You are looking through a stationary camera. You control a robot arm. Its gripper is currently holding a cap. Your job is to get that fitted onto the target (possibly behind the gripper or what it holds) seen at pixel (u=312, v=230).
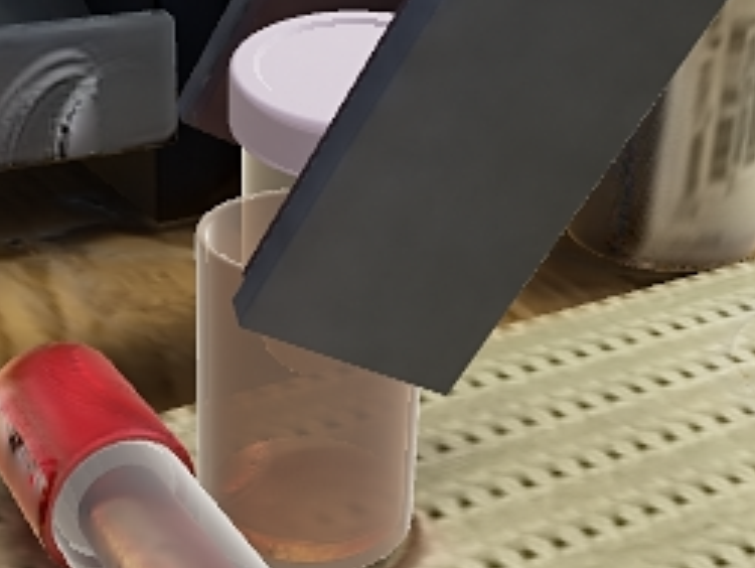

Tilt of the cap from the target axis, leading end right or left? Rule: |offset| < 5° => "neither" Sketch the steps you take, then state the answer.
Leading end at [359, 120]
10 mm back along its center line: [363, 18]
If it were straight, that would be at [363, 12]
The difference has a component of 0.4 px left
At about 11.5 px/mm, that's 0.4 / 11.5 = 0.0 mm
Its upper end leans asin(0.0 / 10) = 0° that way
=> neither

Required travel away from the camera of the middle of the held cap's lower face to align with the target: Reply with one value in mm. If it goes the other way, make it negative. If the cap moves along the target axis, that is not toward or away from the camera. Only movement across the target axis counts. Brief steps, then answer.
Leading end at [359, 120], target at [312, 230]
Gap along the axis ≈ 10.4 mm
Pushed straight on, it lands at [356, 227]
Its miss has a component of 3.8 px farther from the camera
Scale that way ≈ 4.28 px/mm
Offset = 3.8 / 4.28 = 0.9 mm
=> -0.9

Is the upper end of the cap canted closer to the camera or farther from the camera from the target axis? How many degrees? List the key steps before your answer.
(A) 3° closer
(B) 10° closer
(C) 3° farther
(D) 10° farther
Leading end at [359, 120]
10 mm back along its center line: [363, 18]
If it were straight, that would be at [363, 12]
The difference has a component of 5.0 px closer to the camera
At about 2.99 px/mm, that's 5.0 / 2.99 = 1.7 mm
Its upper end leans asin(1.7 / 10) = 10° that way, so its leading end points farther from the camera
=> B

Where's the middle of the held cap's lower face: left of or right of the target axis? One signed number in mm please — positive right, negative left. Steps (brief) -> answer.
Leading end at [359, 120], target at [312, 230]
Gap along the axis ≈ 10.4 mm
Pushed straight on, it lands at [356, 227]
Its miss has a component of 43.9 px right
Scale that way ≈ 10.92 px/mm
Offset = 43.9 / 10.92 = 4.0 mm
=> 4.0
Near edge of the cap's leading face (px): [360, 188]
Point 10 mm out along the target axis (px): [314, 127]
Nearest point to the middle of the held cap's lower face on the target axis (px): [314, 122]
